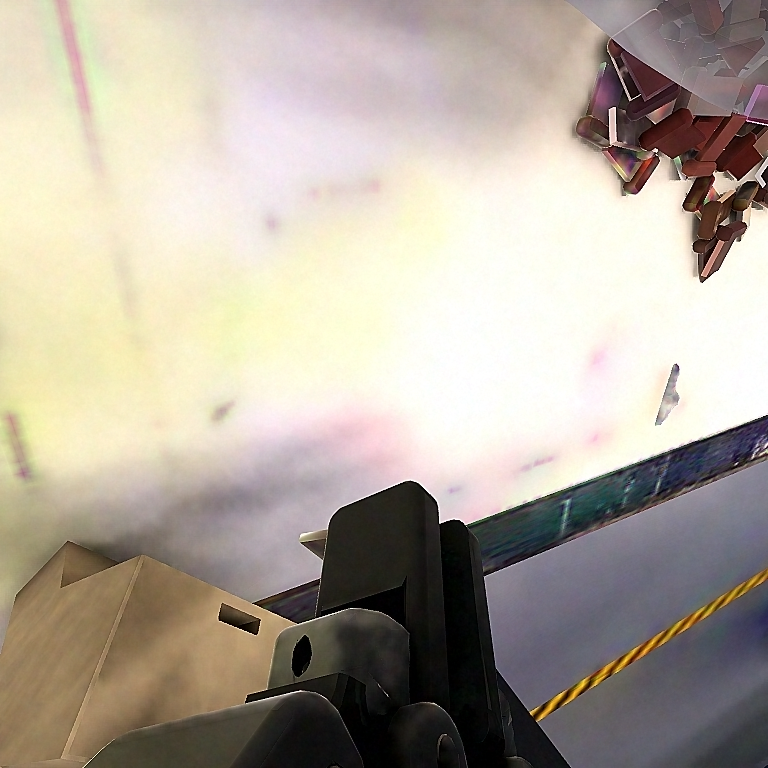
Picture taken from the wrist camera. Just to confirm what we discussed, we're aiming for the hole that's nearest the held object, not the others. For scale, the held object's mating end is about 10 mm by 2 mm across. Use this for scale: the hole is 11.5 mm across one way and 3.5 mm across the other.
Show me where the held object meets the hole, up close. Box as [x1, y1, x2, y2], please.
[180, 450, 380, 650]
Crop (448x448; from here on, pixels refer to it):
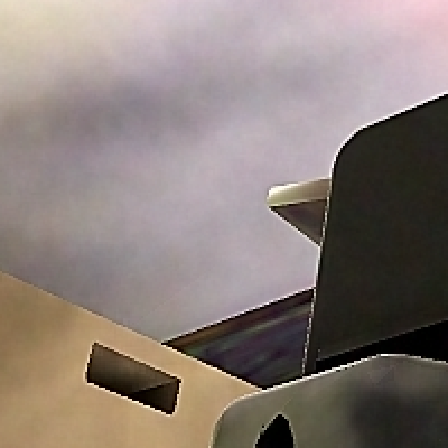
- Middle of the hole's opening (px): (134, 379)
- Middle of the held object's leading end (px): (299, 221)
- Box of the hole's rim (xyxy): [84, 341, 181, 416]
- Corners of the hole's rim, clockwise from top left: (93, 341), (181, 379), (173, 416), (84, 380)
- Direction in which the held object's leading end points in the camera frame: [-0.82, 0.28, 0.50]
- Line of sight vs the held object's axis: 47.7°
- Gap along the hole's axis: 0.016 m
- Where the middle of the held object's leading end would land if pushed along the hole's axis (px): (184, 260)
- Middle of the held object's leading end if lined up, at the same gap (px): (258, 345)

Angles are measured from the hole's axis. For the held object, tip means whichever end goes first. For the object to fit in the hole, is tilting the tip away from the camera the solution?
No

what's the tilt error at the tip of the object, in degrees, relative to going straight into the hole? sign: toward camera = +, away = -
-2.9°

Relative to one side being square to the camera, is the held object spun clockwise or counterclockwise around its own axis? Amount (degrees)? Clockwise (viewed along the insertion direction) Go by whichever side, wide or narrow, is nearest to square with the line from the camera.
Clockwise, 32.6°

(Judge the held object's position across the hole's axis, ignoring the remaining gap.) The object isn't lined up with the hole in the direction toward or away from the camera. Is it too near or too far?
Too far

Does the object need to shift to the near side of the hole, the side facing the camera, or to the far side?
near

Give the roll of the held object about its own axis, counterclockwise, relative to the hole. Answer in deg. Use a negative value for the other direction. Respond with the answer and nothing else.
-4.9

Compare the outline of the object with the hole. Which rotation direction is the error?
Clockwise
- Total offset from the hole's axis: 0.013 m
